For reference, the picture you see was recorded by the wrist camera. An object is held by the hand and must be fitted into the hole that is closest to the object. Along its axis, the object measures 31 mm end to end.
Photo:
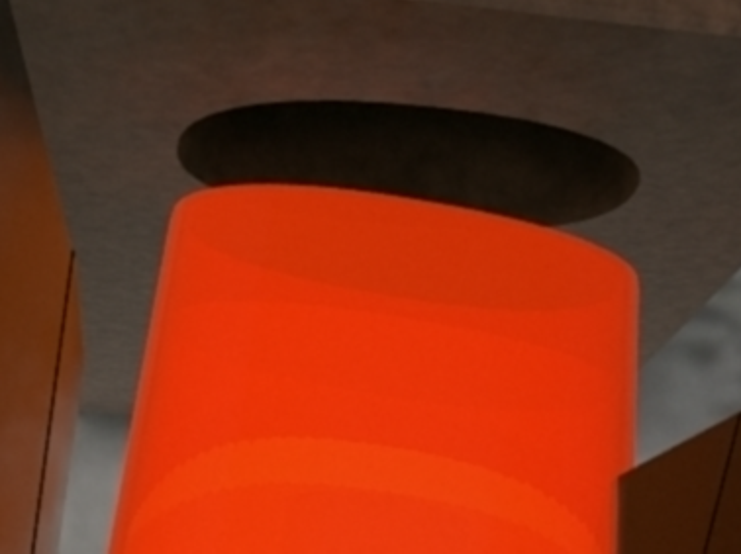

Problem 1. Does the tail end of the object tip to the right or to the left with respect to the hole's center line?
left
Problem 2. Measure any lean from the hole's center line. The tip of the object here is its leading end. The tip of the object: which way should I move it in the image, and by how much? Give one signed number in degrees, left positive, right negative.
5°
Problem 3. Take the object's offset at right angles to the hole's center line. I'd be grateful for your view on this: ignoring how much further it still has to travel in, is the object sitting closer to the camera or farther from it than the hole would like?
closer
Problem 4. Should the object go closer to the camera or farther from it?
Farther
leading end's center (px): (403, 251)
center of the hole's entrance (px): (408, 170)
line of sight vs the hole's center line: 64°
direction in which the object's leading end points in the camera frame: [0.13, -0.84, 0.53]
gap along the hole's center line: 7 mm
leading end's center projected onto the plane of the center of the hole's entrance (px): (406, 146)
